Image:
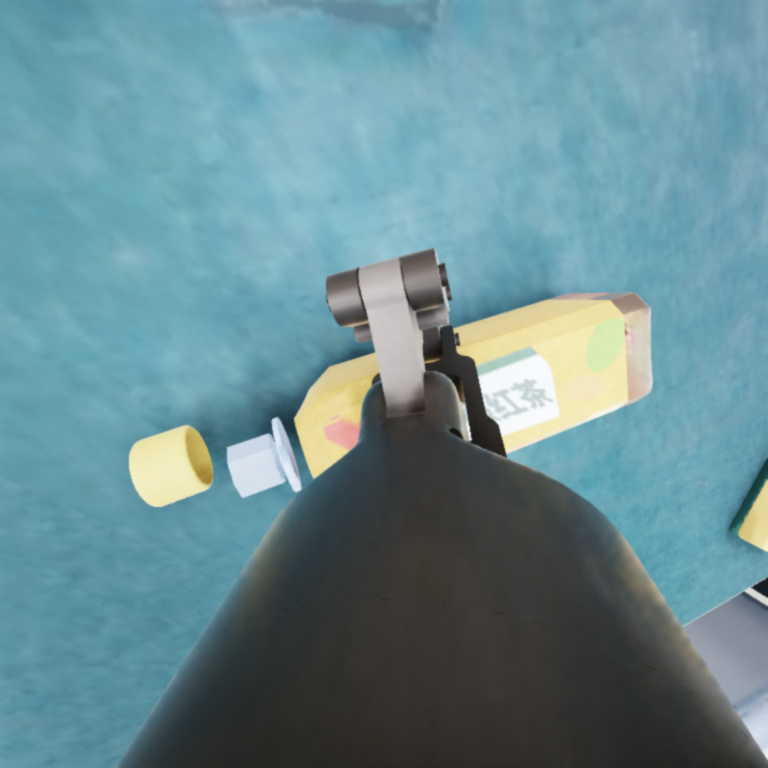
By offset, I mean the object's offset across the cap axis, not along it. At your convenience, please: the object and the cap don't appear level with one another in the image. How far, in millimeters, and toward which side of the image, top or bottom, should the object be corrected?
Toward the top, 11.8 mm
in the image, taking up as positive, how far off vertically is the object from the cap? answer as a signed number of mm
-11.8 mm
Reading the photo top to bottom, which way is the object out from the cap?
Toward the bottom
